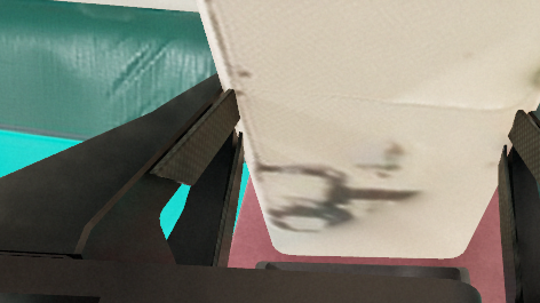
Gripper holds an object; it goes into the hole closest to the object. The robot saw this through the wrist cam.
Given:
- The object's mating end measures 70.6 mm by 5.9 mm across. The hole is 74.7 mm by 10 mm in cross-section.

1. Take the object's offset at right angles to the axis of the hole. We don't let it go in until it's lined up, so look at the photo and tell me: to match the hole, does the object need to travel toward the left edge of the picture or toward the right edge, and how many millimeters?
Toward the left edge, 1.8 mm

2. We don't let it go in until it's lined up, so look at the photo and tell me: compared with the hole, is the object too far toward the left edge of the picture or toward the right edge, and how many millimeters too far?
Toward the right edge, 1.8 mm

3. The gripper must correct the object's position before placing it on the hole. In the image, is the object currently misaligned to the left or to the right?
To the right

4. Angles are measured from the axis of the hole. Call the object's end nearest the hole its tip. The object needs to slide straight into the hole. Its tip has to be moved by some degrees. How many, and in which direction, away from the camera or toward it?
18 degrees, toward the camera.

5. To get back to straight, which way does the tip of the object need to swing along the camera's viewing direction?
Toward the camera

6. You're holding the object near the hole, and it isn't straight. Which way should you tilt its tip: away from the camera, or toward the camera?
toward

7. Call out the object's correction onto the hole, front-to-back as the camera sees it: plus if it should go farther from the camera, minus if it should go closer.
-4.4 mm

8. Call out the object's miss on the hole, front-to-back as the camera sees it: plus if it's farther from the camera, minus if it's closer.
+4.4 mm
